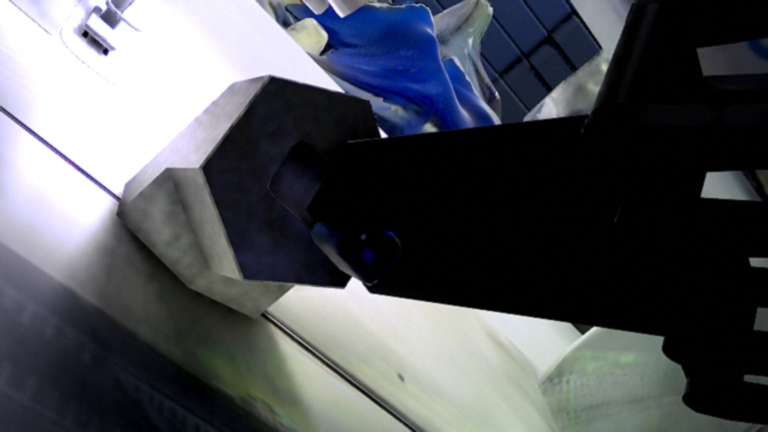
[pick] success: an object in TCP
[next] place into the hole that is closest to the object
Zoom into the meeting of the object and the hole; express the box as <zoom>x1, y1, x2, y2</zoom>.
<zoom>140, 100, 420, 380</zoom>
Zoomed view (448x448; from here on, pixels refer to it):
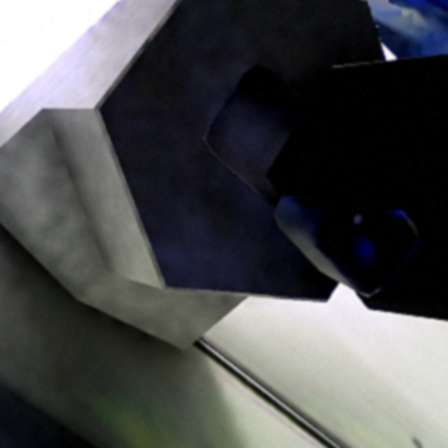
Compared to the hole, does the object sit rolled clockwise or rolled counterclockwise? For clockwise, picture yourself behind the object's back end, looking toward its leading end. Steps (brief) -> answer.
Across its leading end, its midline runs from (296, 247) to (353, 184)
Matched to the hole, that would run from (298, 249) to (351, 182)
So it's rolled about 5° clockwise
=> Clockwise
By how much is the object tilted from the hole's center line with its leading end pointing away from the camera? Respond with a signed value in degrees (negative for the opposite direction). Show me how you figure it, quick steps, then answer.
Leading end at (324, 215)
10 mm back along its center line: (356, 231)
If it were straight, that would be at (358, 220)
The difference has a component of 1.2 px toward the camera
At about 5.58 px/mm, that's 1.2 / 5.58 = 0.2 mm
Its back end leans asin(0.2 / 10) = 1° that way, so its leading end points away from the camera
=> 1
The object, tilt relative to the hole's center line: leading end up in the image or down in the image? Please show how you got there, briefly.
Leading end at (324, 215)
10 mm back along its center line: (356, 231)
If it were straight, that would be at (358, 220)
The difference has a component of 10.6 px down in the image
At about 6.63 px/mm, that's 10.6 / 6.63 = 1.6 mm
Its back end leans asin(1.6 / 10) = 9° that way, so its leading end points up in the image
=> Up
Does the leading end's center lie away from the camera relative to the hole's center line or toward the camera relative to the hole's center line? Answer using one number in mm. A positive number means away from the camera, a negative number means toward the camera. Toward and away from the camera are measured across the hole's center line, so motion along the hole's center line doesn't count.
3.4
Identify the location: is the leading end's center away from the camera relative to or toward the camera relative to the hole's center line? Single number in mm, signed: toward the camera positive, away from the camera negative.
-3.4
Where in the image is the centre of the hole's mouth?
(271, 137)
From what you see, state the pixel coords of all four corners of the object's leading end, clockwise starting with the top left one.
(322, 148), (382, 218), (327, 280), (263, 212)
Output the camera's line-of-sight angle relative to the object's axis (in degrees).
32°
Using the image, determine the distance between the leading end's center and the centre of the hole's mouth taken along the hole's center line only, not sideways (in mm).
13.8 mm
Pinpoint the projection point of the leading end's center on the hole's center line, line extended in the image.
(313, 139)
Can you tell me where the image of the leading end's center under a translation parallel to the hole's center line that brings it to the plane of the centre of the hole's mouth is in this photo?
(282, 209)
